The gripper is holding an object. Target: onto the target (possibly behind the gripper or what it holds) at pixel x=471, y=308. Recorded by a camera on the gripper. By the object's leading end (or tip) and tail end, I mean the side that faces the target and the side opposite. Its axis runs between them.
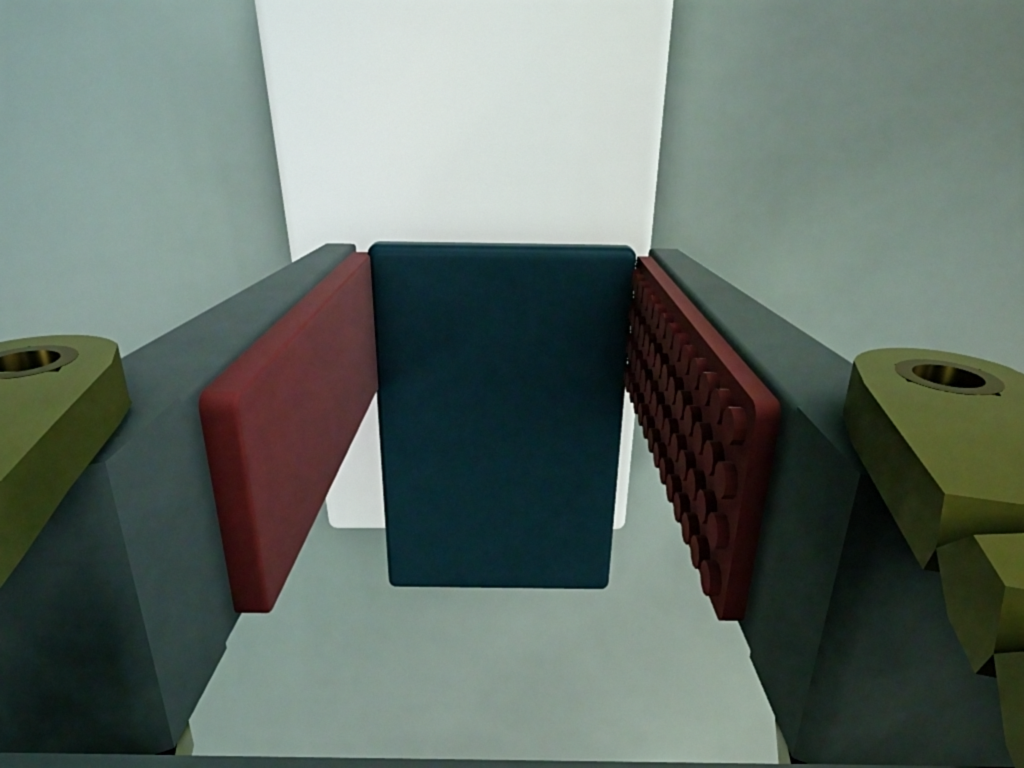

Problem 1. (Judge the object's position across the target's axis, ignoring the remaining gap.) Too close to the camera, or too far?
Too far.
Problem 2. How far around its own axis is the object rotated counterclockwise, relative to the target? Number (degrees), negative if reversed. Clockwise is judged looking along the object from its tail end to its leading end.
-1
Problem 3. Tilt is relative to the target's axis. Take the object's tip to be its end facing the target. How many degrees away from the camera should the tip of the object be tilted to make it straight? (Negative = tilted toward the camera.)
-4°
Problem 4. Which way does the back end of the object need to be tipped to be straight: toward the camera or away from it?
The back end needs to be tipped away from the camera.
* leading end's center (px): [500, 424]
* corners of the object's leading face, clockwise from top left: [371, 239], [633, 243], [605, 575], [392, 572]
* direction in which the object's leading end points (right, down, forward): [0.00, -0.38, 0.93]
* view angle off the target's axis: 20°
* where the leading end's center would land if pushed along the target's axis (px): [502, 373]
